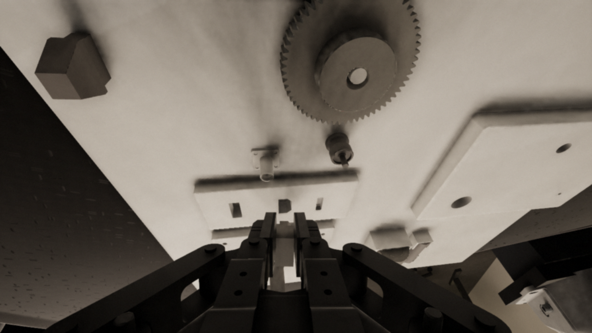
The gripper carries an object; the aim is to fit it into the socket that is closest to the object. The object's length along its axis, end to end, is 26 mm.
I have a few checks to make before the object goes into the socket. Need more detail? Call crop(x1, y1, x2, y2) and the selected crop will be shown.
crop(240, 190, 340, 290)
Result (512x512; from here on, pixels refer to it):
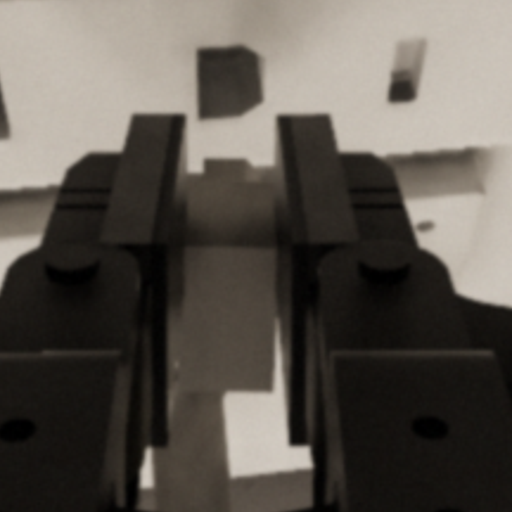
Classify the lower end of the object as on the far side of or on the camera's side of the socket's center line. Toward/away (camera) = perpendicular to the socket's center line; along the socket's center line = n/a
far side
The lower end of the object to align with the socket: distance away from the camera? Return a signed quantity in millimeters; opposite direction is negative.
-7
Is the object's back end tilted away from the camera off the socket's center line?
no
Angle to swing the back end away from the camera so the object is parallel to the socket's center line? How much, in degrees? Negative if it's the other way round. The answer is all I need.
30
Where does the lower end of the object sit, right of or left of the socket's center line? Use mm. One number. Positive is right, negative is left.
-2
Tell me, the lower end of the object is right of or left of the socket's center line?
left
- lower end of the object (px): (230, 209)
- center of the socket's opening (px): (231, 83)
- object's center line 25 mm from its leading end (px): (227, 316)
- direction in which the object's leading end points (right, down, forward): [-0.03, -0.28, 0.96]
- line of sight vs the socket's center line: 56 degrees
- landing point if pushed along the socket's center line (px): (220, 112)
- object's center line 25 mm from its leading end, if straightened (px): (247, 381)
